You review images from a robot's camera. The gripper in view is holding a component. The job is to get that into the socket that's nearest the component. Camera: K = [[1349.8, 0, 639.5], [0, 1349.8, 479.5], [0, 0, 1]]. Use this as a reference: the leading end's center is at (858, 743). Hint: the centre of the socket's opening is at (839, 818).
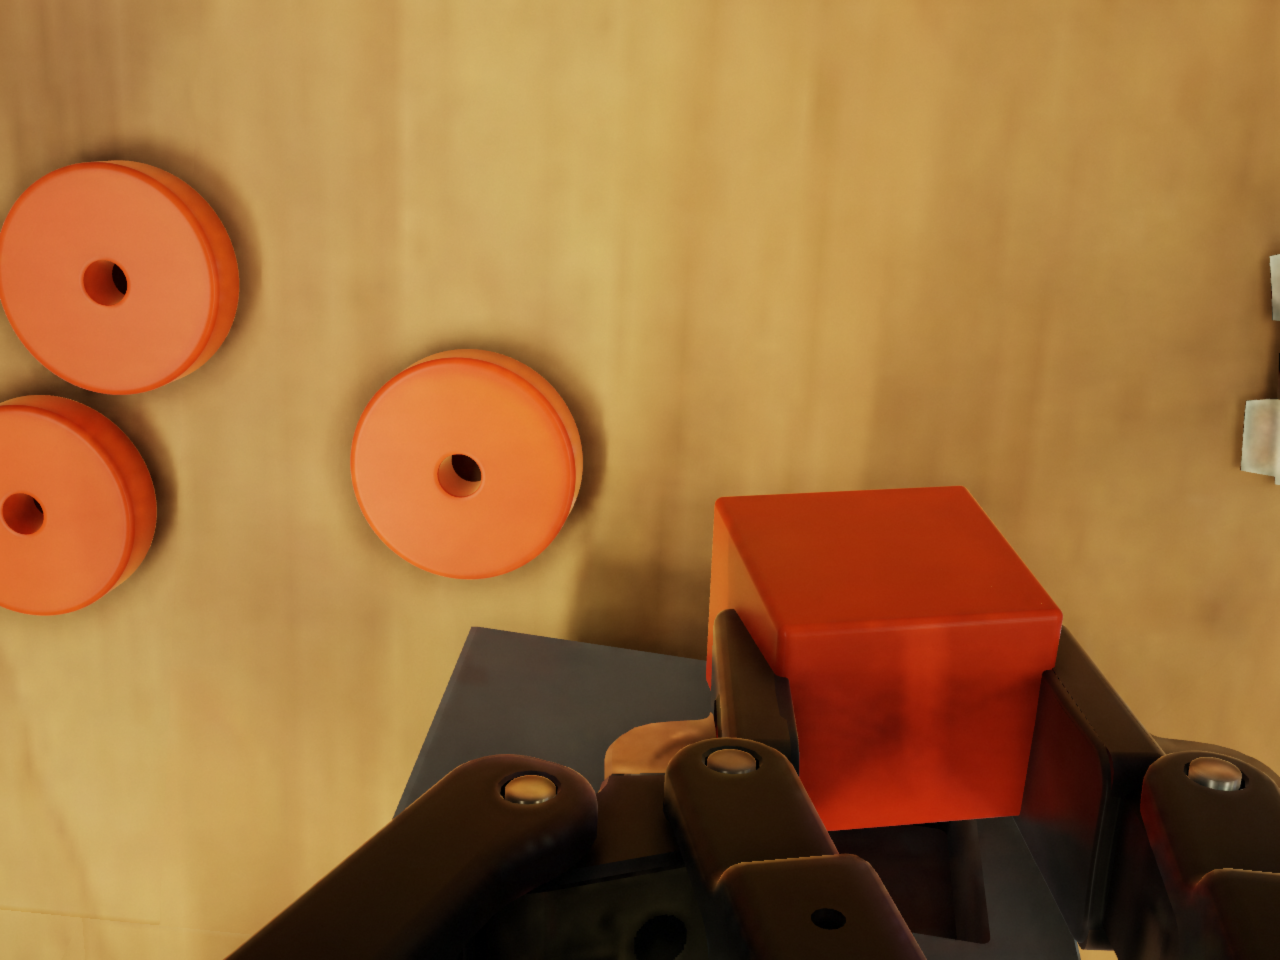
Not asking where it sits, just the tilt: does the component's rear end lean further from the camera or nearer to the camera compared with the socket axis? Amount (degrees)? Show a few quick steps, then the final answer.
If it were straight, the component would be seen about 53° from end-on
It's seen about 54° from end-on
Its rear end leans 54 - 53 = 1° further from the camera, so its leading end points nearer to the camera
Answer: further, 1°
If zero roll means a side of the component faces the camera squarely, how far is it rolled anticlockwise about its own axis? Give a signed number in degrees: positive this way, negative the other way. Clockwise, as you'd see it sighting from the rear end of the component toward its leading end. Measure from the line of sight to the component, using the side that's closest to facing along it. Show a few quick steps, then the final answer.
Across its leading end, its midline runs from (729, 752) to (984, 733)
Square to the camera, that would run from (727, 724) to (993, 762)
So it's rolled about 21° anticlockwise
Answer: 21
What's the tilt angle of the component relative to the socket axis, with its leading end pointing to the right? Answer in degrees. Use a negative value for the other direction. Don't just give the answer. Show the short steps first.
Leading end at (858, 743)
20 mm back along its center line: (873, 608)
If it were straight, that would be at (887, 612)
The difference has a component of 14.0 px to the left
At about 8.42 px/mm, that's 14.0 / 8.42 = 1.7 mm
Its rear end leans asin(1.7 / 20) = 5° that way, so its leading end points to the right
Answer: 5
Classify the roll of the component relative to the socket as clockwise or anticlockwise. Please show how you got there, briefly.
Across its leading end, its midline runs from (729, 752) to (984, 733)
Matched to the socket, that would run from (726, 731) to (992, 755)
So it's rolled about 15° anticlockwise
Answer: anticlockwise
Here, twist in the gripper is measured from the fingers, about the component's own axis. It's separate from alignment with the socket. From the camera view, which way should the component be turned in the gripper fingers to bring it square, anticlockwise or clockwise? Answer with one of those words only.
clockwise
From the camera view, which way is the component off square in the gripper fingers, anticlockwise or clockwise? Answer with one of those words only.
anticlockwise
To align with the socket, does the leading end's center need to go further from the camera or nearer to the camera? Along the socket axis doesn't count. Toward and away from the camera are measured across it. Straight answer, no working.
nearer
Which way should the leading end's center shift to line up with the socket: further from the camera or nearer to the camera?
nearer
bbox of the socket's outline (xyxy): [689, 712, 996, 946]
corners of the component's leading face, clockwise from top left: (704, 678), (940, 663), (1036, 817), (759, 840)
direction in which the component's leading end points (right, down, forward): [-0.02, 0.90, 0.43]
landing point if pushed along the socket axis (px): (846, 799)
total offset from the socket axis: 4.0 mm
